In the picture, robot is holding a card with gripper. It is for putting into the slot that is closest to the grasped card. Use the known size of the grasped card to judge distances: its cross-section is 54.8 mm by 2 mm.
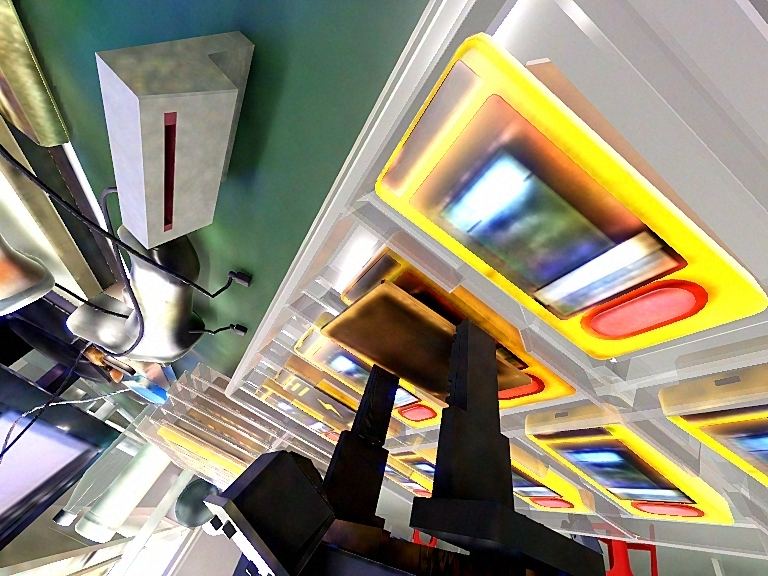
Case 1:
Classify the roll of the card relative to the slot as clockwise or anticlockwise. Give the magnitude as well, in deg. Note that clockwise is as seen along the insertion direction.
2 degrees clockwise
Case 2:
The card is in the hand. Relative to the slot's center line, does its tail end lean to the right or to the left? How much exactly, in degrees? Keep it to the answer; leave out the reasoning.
16 degrees right
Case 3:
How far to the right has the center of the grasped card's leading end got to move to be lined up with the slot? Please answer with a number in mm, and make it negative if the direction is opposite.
-17.1
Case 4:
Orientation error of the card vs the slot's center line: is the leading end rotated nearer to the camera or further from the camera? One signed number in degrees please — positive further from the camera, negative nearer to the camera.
-14
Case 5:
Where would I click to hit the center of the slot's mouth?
[169, 183]
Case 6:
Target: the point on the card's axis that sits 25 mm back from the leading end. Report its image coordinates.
[392, 336]
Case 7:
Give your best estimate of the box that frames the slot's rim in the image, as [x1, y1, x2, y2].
[164, 124, 175, 225]
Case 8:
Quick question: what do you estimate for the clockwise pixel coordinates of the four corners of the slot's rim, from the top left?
[165, 125], [175, 124], [171, 223], [164, 225]
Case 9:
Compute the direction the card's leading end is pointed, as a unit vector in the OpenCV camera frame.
[-0.78, -0.52, -0.33]
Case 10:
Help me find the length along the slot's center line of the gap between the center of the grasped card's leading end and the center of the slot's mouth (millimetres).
86.2
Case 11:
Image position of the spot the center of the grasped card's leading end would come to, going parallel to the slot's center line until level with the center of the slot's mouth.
[202, 155]
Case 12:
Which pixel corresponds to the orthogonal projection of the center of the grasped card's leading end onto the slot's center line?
[316, 337]
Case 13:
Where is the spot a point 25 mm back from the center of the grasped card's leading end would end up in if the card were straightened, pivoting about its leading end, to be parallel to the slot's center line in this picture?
[386, 351]
